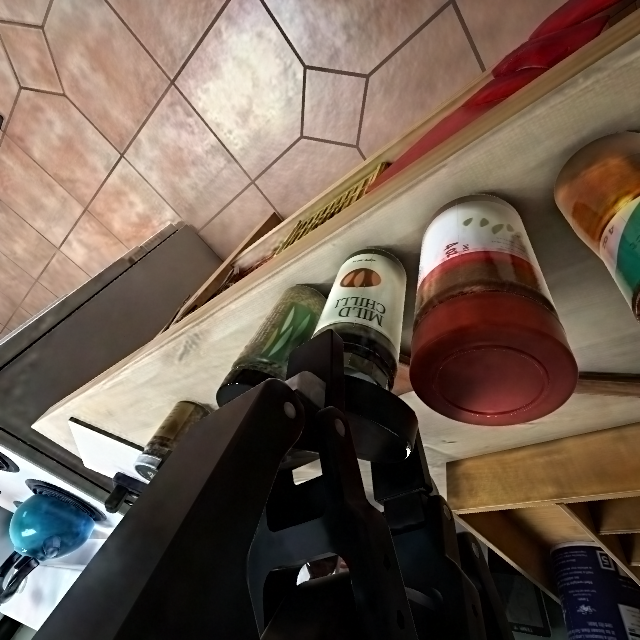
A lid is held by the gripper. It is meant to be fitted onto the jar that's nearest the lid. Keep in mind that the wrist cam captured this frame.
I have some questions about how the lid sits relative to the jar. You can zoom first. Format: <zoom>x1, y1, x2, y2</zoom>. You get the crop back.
<zoom>270, 240, 510, 480</zoom>
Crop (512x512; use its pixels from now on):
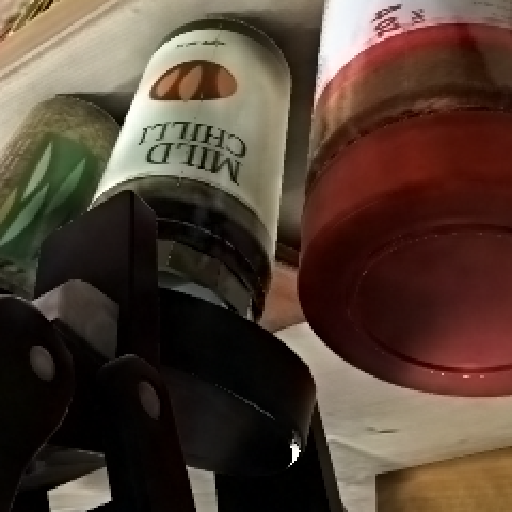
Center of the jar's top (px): (155, 329)
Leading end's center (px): (180, 356)
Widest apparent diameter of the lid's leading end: 273 px
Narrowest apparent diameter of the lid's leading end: 111 px
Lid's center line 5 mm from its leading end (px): (172, 381)
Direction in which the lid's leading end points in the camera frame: [0.34, -0.74, 0.57]
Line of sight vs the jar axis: 53°
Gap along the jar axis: 21.8 mm
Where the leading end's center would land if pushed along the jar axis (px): (199, 271)
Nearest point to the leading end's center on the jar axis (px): (134, 412)
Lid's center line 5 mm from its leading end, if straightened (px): (175, 379)
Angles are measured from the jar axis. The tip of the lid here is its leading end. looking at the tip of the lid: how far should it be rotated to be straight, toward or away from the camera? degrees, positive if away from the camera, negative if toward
+12°
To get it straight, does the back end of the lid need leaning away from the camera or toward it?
Toward the camera
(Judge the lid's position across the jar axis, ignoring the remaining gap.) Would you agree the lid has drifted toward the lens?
Yes
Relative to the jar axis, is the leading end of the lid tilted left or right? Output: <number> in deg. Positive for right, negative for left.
+5
